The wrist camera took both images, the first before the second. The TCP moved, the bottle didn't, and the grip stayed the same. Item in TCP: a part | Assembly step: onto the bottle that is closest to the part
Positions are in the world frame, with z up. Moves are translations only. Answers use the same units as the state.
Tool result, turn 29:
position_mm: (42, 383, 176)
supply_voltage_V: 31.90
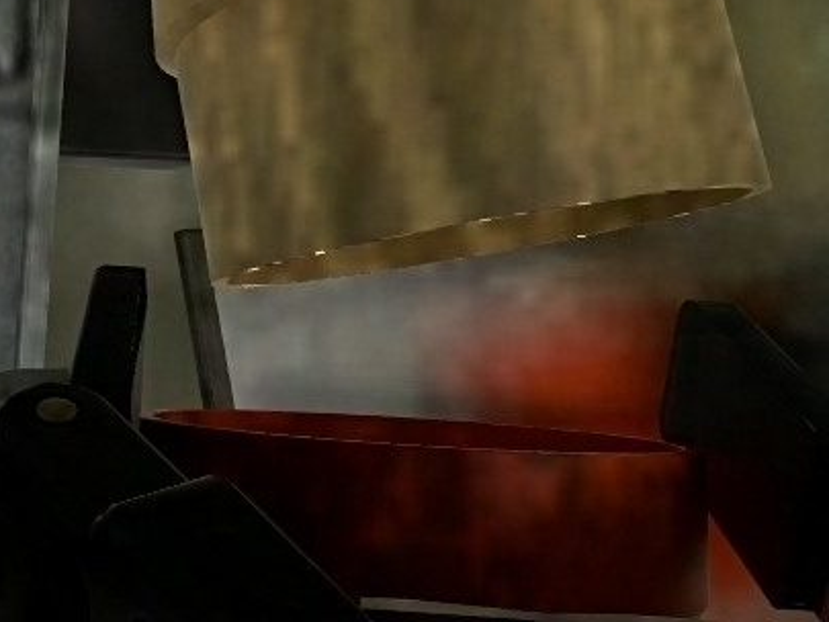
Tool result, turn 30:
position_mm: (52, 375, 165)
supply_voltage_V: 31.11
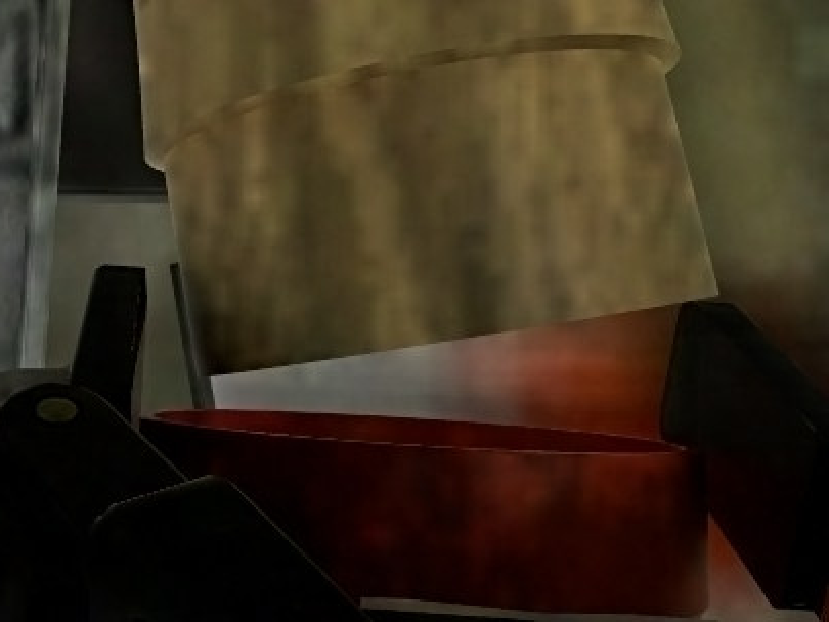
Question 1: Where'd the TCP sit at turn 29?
(42, 383, 176)

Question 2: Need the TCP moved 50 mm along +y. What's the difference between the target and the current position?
(0, 50, 0)
